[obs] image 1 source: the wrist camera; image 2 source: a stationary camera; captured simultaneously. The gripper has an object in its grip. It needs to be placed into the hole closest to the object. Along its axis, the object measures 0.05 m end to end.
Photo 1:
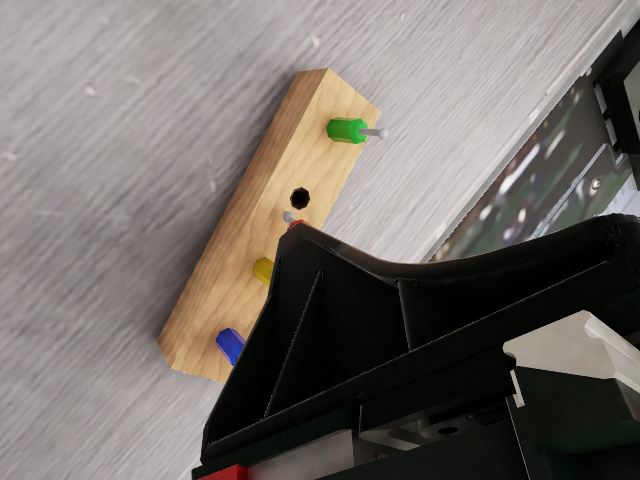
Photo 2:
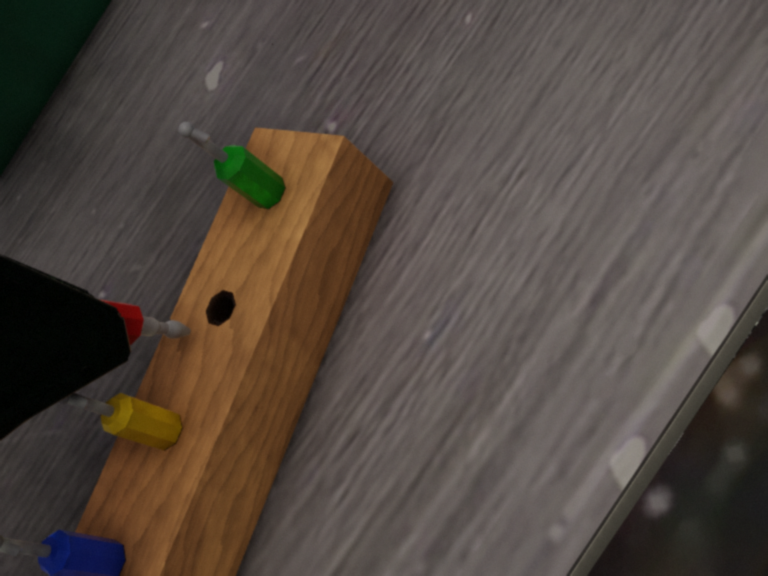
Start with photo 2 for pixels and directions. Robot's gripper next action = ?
Swing the object's tail end 14° toward the top of the picture, pivoting on its leading end. Shift the object 8.6 mm toward the top of the picture and 3.5 mm toward the viewer. Then push it straight in.
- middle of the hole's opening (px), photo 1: [300, 198]
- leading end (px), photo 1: [284, 212]
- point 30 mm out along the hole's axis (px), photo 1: [340, 212]
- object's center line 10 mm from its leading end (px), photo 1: [292, 223]
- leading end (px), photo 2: [189, 331]
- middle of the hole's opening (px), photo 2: [220, 308]
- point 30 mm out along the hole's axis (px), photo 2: [130, 259]
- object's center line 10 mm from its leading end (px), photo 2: [156, 327]
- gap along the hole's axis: 2.3 mm
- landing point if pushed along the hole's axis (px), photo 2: [195, 334]
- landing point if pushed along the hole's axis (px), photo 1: [282, 211]
